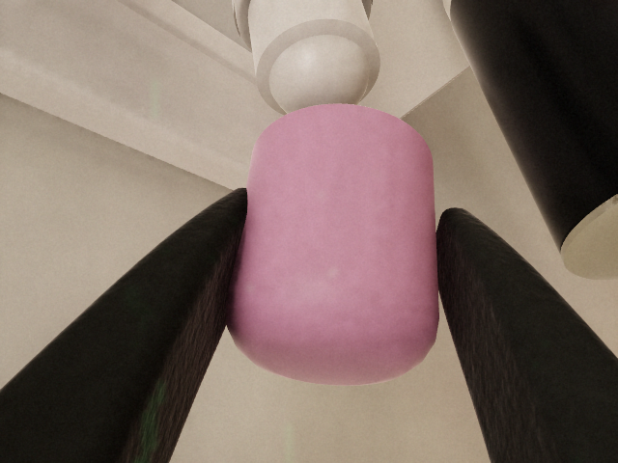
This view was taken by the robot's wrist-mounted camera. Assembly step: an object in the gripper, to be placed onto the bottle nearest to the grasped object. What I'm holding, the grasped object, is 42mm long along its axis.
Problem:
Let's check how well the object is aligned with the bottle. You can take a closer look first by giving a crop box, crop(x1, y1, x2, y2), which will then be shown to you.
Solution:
crop(170, 30, 510, 370)
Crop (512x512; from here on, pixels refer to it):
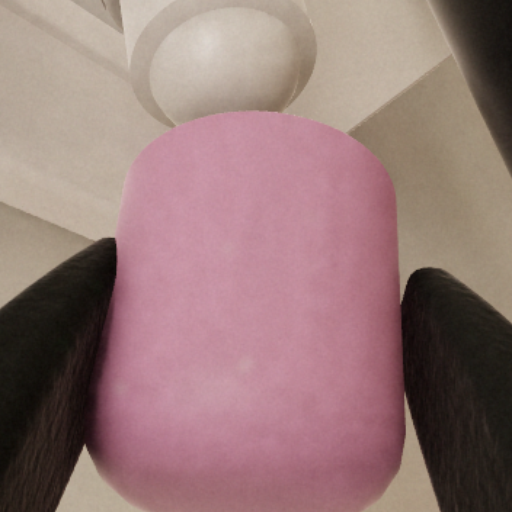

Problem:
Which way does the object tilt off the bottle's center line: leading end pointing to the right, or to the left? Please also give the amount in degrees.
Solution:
13° right

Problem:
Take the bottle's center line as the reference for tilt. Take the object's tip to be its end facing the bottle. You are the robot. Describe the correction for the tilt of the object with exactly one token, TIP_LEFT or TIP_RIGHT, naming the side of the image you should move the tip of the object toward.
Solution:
TIP_LEFT

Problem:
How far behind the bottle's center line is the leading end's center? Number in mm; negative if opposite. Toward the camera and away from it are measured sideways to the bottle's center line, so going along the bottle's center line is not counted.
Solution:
-2.6

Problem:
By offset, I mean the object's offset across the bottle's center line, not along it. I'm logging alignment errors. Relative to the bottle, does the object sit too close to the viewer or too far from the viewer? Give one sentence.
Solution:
It sits too close to the viewer.
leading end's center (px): (257, 209)
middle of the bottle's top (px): (235, 117)
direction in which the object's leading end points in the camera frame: [0.09, -0.85, 0.52]
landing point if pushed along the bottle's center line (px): (232, 104)
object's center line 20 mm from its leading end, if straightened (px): (287, 335)
